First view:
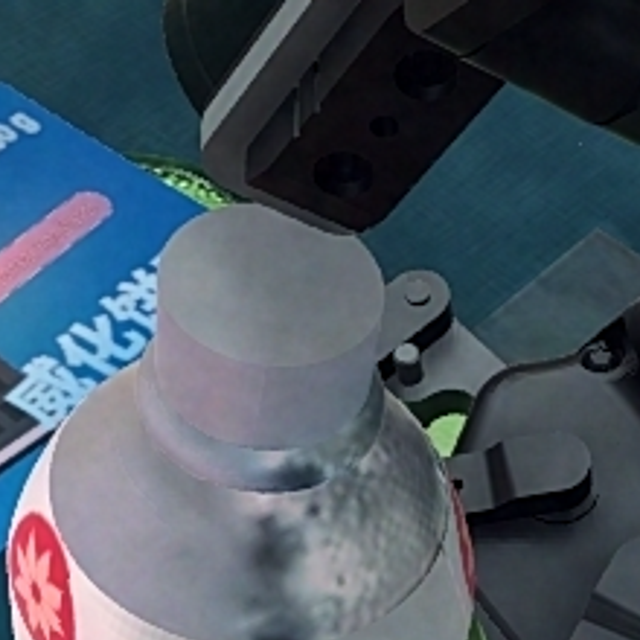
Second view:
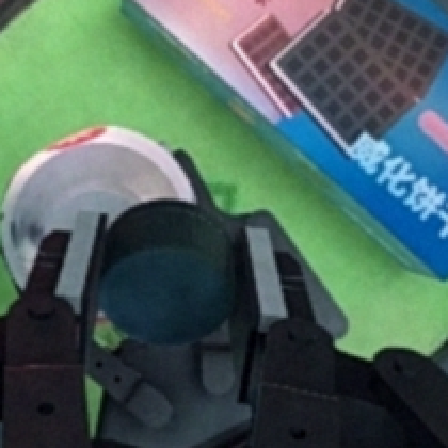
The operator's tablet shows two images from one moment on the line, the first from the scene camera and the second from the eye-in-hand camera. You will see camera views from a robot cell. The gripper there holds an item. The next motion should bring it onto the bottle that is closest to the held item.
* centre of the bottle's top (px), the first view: (272, 281)
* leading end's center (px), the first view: (274, 89)
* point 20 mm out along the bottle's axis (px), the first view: (286, 151)
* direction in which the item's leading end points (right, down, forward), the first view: [-0.70, 0.40, 0.59]
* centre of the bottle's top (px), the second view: (97, 242)
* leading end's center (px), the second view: (168, 251)
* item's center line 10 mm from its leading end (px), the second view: (167, 278)
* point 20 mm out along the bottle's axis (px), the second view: (97, 251)
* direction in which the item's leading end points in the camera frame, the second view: [0.04, -0.54, 0.84]
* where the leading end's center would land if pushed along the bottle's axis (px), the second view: (163, 244)
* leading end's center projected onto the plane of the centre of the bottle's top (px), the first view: (265, 180)
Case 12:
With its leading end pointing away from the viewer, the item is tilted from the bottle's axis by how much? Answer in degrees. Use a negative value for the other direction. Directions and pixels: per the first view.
1
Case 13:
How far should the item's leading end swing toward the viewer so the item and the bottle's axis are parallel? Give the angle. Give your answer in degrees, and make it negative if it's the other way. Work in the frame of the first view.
1
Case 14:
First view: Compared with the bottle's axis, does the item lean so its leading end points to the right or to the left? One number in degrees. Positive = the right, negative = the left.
-32
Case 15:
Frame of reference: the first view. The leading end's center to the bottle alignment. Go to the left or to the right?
right
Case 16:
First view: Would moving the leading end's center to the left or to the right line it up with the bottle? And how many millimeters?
2.1 mm right
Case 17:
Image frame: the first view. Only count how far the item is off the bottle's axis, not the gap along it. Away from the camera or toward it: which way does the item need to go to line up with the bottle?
toward
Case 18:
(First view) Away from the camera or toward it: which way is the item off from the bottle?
away
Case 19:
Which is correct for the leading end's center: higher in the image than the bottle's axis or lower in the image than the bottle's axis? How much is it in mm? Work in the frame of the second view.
0.7 mm lower
